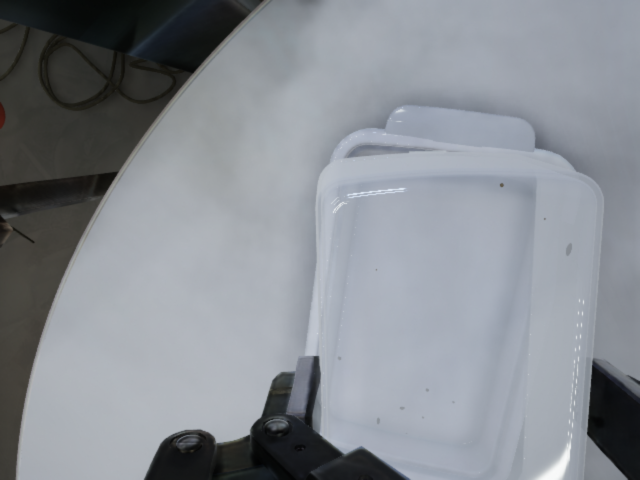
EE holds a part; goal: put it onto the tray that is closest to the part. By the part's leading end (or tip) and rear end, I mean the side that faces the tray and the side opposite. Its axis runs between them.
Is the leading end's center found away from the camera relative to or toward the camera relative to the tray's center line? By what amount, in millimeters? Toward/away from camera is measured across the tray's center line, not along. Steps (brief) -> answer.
Leading end at [425, 332], tray at [422, 324]
Gap along the axis ≈ 9.5 mm
Pushed straight on, it lands at [424, 323]
Its miss has a component of 0.4 px toward the camera
Scale that way ≈ 2.16 px/mm
Offset = 0.4 / 2.16 = 0.2 mm
Final answer: Toward, 0.2 mm

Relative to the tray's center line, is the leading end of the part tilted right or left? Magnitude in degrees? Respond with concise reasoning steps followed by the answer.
Leading end at [425, 332]
50 mm back along its center line: [447, 390]
If it were straight, that would be at [428, 395]
The difference has a component of 19.0 px right
At about 3.27 px/mm, that's 19.0 / 3.27 = 5.8 mm
Its rear end leans asin(5.8 / 50) = 7° that way, so its leading end points left
Final answer: Left, 7°

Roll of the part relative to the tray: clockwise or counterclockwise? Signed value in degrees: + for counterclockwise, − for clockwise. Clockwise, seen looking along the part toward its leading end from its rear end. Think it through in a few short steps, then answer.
Across its leading end, its midline runs from [321, 332] to [532, 332]
Matched to the tray, that would run from [322, 316] to [530, 348]
So it's rolled about 9° counterclockwise
Final answer: 9

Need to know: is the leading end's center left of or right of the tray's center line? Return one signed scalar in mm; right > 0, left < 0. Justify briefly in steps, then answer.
Leading end at [425, 332], tray at [422, 324]
Gap along the axis ≈ 9.5 mm
Pushed straight on, it lands at [424, 323]
Its miss has a component of 1.9 px right
Scale that way ≈ 2.35 px/mm
Offset = 1.9 / 2.35 = 0.8 mm
Final answer: 0.8

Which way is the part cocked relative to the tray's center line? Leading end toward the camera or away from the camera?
Away
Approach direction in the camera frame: [0.19, -0.21, 0.96]
